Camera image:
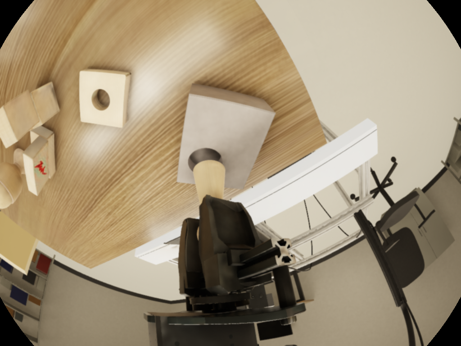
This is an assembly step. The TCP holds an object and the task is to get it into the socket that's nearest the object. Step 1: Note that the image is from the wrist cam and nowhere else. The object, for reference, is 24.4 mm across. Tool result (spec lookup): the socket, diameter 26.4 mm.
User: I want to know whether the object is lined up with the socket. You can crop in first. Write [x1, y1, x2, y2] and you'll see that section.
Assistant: [130, 120, 230, 220]
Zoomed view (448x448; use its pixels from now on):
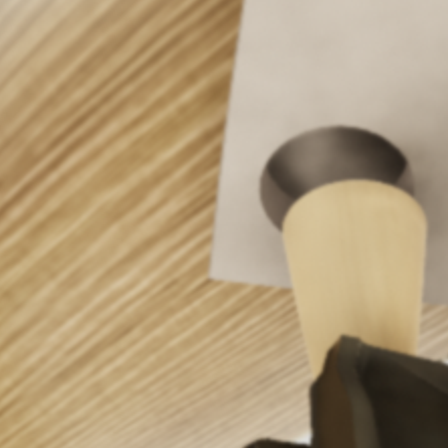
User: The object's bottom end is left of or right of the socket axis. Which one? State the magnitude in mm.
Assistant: 3 mm right
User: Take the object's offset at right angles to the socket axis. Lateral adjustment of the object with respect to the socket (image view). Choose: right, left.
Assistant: Left
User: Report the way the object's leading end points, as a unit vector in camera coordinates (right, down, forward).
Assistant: [-0.12, -0.76, 0.64]
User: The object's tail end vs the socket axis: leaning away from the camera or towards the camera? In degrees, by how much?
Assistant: 9° away
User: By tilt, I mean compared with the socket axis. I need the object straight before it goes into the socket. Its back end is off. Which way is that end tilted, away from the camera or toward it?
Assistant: Away from the camera.
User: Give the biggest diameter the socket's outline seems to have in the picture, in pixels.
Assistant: 155
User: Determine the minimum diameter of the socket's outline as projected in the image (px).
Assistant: 123
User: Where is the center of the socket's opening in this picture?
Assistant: [337, 191]
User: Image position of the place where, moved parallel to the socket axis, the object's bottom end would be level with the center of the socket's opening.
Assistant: [353, 212]
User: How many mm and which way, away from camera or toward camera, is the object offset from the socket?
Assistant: 5 mm away from the camera.
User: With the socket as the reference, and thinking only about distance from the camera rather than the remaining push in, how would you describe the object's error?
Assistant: Further from the camera than the target
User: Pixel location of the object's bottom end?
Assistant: [354, 229]
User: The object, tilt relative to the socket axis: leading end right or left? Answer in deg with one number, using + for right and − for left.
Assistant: 0
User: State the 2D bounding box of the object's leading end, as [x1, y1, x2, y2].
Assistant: [282, 178, 426, 274]
